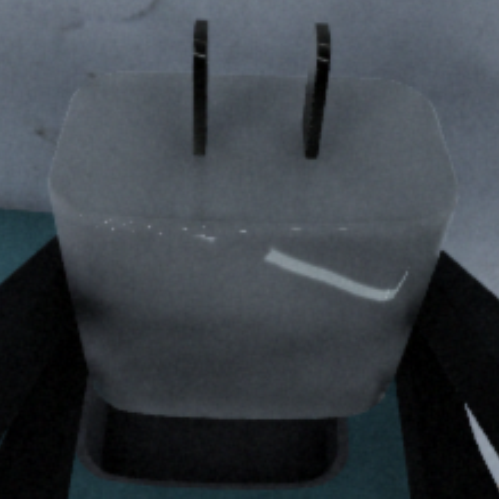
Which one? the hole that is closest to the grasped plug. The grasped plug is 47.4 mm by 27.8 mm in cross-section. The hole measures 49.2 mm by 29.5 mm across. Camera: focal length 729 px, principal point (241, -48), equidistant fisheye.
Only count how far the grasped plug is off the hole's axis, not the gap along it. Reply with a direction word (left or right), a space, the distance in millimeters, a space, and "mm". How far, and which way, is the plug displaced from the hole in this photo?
right 5.4 mm

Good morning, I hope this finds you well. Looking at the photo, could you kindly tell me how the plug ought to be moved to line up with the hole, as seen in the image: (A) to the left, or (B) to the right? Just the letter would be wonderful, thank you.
A

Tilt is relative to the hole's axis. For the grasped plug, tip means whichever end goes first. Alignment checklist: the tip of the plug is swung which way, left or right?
left

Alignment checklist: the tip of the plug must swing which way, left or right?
right

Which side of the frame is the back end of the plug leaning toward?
Right

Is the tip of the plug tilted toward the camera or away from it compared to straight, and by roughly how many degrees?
Toward the camera, 4.5°

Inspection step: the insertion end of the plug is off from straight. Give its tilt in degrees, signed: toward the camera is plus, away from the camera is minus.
4.5°
